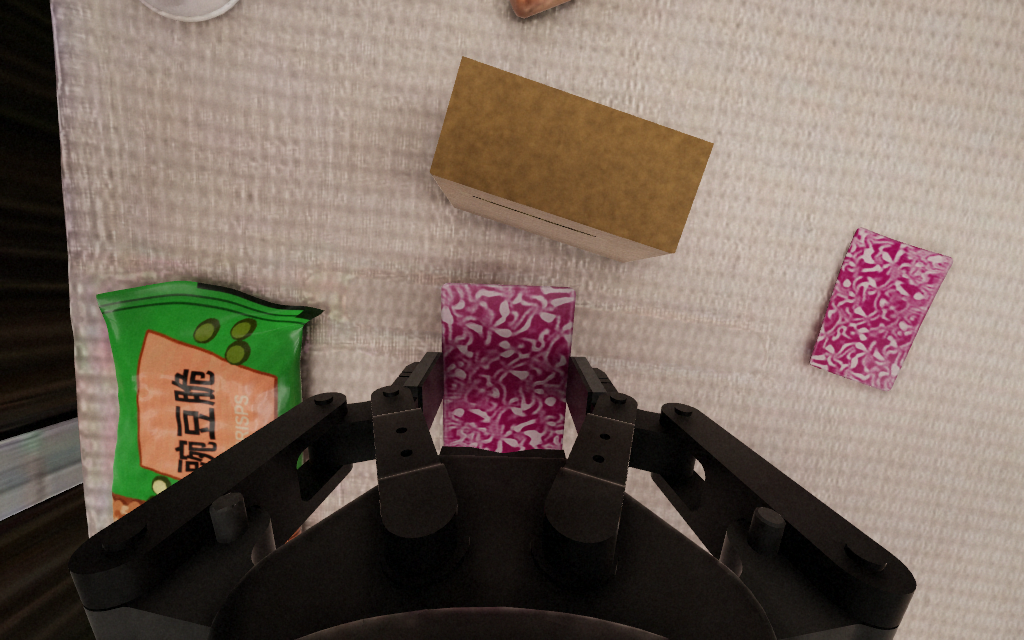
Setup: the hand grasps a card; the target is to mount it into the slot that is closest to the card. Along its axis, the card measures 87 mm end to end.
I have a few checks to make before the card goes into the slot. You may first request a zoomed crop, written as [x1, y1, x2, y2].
[260, 90, 740, 570]
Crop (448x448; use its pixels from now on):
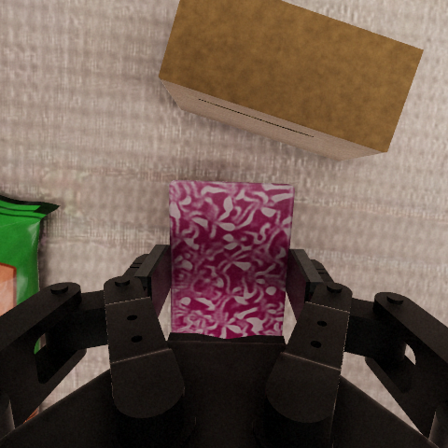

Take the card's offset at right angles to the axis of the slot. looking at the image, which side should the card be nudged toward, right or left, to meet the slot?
right

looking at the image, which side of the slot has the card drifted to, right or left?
left

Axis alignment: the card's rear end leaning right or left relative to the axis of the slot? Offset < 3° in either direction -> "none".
Right

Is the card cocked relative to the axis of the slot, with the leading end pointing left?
Yes

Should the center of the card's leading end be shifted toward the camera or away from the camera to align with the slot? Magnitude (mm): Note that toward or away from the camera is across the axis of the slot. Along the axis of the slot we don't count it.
Unclear from this view: probably between 10.0 mm away and 20.0 mm away. A closer look or another angle would help.

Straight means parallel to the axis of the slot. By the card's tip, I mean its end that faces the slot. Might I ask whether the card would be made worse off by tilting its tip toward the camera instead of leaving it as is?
Yes

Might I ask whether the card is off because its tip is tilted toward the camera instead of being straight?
Yes

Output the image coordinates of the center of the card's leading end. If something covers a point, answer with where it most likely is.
(232, 181)

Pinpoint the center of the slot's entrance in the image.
(256, 118)

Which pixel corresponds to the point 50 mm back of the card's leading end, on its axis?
(228, 282)

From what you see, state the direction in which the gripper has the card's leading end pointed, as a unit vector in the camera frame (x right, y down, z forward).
[0.04, -0.96, -0.26]

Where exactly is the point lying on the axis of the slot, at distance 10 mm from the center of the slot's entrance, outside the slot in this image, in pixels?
(249, 138)

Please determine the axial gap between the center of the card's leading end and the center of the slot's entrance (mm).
32.4 mm

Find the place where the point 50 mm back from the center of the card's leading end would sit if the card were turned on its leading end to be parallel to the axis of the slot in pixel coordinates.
(199, 285)

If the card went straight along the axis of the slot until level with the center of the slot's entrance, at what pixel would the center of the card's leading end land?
(254, 111)
